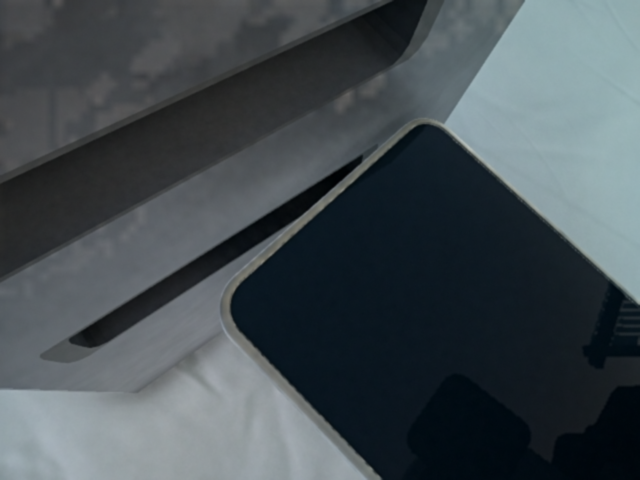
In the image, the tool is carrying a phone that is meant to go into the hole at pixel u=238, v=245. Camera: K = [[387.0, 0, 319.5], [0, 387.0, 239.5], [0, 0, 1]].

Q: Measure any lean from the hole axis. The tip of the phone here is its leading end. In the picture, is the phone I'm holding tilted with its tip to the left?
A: Yes
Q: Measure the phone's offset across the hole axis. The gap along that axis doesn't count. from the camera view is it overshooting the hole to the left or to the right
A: to the right
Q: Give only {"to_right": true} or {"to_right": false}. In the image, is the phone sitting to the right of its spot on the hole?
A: {"to_right": true}
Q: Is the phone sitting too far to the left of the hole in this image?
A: No
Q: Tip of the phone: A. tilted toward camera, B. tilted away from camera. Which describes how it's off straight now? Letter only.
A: A
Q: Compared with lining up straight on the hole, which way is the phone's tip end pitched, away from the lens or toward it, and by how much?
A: Toward the lens, 7°
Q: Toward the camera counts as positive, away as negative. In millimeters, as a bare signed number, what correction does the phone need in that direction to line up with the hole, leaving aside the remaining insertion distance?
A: -5.3
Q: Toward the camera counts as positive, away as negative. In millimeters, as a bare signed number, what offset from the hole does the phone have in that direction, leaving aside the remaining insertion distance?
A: 5.3
